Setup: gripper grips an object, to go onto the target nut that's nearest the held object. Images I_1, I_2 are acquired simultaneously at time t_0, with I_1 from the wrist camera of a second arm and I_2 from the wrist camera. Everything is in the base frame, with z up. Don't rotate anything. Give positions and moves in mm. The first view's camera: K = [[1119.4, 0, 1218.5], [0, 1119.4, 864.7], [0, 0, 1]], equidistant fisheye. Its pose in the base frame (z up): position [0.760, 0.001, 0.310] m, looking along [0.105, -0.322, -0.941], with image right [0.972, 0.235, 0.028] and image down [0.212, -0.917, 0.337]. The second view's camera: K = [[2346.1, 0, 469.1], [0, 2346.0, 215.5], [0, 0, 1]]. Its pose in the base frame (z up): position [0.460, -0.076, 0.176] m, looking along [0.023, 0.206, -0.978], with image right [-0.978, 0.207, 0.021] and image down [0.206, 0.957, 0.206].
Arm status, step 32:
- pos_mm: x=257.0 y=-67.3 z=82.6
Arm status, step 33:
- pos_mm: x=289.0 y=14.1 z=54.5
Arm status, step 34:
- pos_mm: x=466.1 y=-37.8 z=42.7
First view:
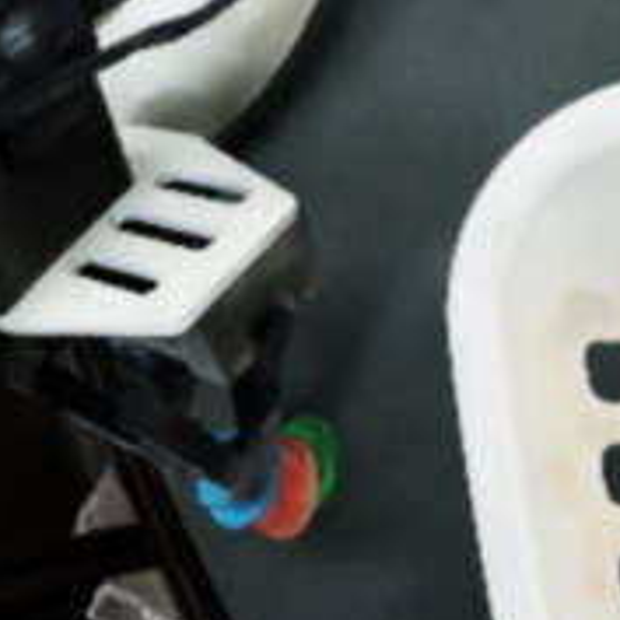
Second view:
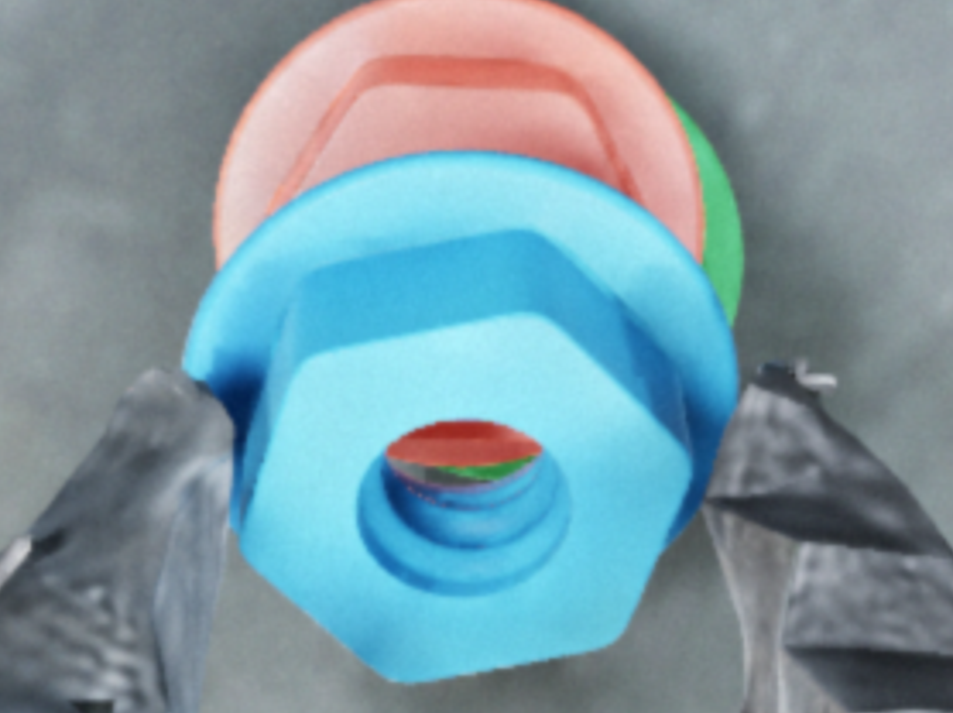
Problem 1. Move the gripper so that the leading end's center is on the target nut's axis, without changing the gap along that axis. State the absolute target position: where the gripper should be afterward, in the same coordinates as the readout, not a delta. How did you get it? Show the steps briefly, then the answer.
Now at x=466.1 y=-37.8 z=42.7
Move by x=-1.6 y=-5.7 z=0.0
x: 466.1 - 1.6 = 464.5
y: -37.8 - 5.7 = -43.5
z: 42.7 + 0.0 = 42.7
Answer: x=464.5 y=-43.5 z=42.7
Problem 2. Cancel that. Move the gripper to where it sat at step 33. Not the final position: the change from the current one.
x=-177.1 y=51.9 z=11.8
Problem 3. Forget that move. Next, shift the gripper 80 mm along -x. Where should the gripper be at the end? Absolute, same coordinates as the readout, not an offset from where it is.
x=386.1 y=-37.8 z=42.7
